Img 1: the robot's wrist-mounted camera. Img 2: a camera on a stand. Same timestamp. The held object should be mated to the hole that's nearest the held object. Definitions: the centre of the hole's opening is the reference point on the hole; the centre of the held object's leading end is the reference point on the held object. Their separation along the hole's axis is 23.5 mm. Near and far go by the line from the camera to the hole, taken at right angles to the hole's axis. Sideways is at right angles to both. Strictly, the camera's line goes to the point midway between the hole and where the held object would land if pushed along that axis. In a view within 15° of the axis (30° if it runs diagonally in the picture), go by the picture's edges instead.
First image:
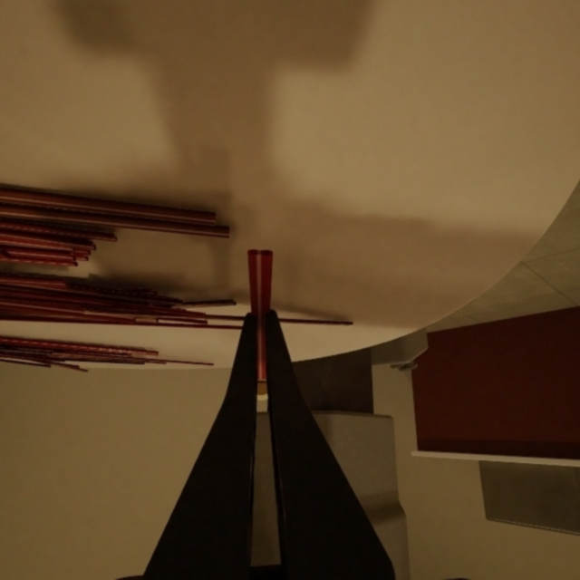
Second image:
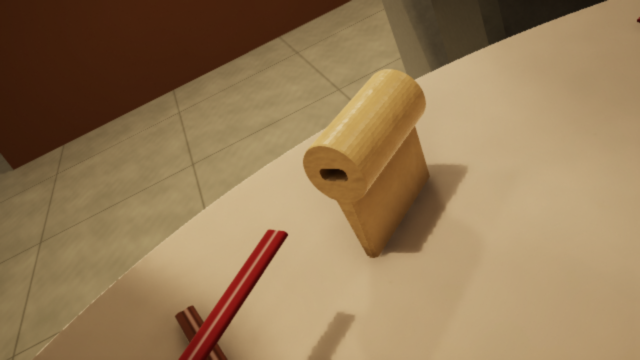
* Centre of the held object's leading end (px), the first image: (261,377)
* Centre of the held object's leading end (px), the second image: (277,232)
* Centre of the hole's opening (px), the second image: (333,175)
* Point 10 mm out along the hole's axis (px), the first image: (260,377)
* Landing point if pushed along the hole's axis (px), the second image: (329,169)

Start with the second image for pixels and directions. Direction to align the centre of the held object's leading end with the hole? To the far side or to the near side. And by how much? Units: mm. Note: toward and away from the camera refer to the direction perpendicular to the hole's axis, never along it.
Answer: 0.9 mm to the far side

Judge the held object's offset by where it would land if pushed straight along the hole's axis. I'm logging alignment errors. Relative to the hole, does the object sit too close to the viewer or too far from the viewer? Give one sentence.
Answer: It sits too close to the viewer.
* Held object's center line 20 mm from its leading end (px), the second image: (228,304)

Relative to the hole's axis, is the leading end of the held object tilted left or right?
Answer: Left

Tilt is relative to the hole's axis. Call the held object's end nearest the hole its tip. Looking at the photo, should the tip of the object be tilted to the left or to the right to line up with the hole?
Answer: To the right.
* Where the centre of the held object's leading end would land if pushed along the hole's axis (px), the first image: (261,382)
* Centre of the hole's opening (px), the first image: (261,379)
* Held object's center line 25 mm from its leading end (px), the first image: (261,365)
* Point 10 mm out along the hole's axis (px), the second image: (312,200)

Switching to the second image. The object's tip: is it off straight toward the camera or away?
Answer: Toward, by 4°.

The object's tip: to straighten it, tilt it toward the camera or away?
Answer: Away, by 4°.
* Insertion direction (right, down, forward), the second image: [0.51, -0.62, 0.60]
